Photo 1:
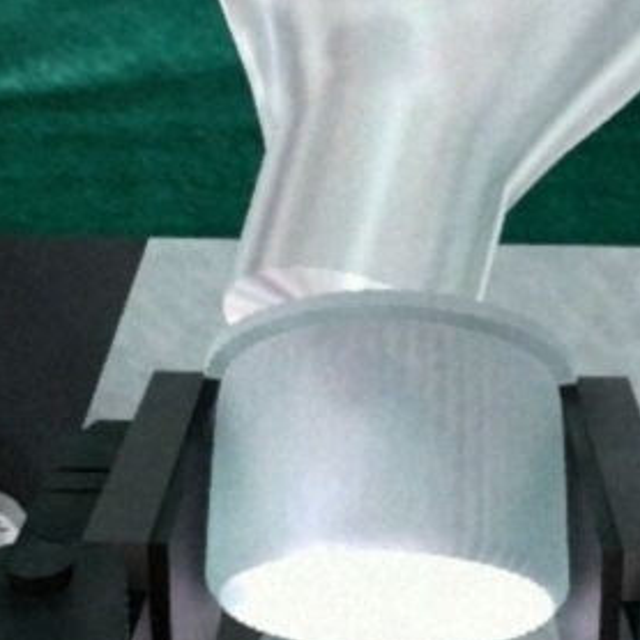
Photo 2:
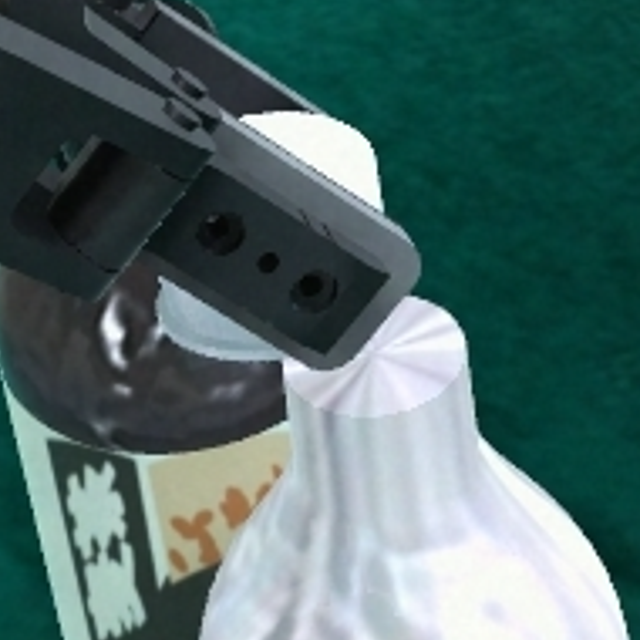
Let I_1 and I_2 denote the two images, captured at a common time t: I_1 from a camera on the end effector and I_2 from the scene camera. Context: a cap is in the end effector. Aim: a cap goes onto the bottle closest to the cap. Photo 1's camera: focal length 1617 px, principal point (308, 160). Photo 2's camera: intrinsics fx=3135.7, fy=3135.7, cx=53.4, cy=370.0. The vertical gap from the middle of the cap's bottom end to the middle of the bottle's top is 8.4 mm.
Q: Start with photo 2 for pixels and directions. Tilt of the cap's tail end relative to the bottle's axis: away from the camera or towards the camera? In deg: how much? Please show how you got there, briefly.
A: If it were straight, the cap would be seen about 50° from end-on
It's seen about 61° from end-on
Its tail end leans 61 - 50 = 11° away from the camera, so its leading end points towards the camera
So: Away, 11 deg
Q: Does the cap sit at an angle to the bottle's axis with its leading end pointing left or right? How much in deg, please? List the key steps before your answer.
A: Leading end at (279, 298)
10 mm back along its center line: (269, 236)
If it were straight, that would be at (271, 244)
The difference has a component of 1.3 px left
At about 7.19 px/mm, that's 1.3 / 7.19 = 0.2 mm
Its tail end leans asin(0.2 / 10) = 1° that way, so its leading end points right
So: Right, 1 deg
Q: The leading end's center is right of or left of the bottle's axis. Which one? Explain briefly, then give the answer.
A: Leading end at (279, 298), bottle at (373, 352)
Gap along the axis ≈ 8.4 mm
Pushed straight on, it lands at (284, 342)
Its miss has a component of 87.0 px left
Scale that way ≈ 7.05 px/mm
Offset = 87.0 / 7.05 = 12.3 mm
So: Left
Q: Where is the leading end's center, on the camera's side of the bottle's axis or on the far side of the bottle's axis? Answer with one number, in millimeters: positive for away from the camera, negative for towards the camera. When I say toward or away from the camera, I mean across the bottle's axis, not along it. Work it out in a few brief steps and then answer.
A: Photo 2: leading end at (279, 298), bottle at (373, 352)
Photo 1: leading end at (389, 373), bottle at (343, 336)
Let g be the gap along the axis, d the offset away from photo 2's camera, and s the offset to the right in photo 2
s ≈ -12.3 mm
In photo 2 it looks 9.0 mm out along the axis: 0.75 g + 0.66 d + 0.01 s = 9.0
In photo 1 it looks 5.0 mm across the axis (right is positive): 1.0 d - 0.06 s = 5.0
Solving: g = 8.4 mm, d = 4.3 mm
So: 4.3
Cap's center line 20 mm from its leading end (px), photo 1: (385, 582)
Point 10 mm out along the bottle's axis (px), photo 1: (320, 423)
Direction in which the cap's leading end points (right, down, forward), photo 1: [0.04, -0.85, 0.53]
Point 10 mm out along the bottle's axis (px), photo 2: (368, 299)
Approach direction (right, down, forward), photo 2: [0.15, 0.74, 0.66]
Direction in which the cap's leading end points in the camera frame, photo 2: [0.16, 0.86, 0.49]
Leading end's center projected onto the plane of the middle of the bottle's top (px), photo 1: (408, 296)
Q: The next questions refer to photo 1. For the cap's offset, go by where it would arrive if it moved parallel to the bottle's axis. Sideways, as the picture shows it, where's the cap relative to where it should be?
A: Too far right
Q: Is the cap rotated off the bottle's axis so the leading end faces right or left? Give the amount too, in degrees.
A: Left, 12 deg
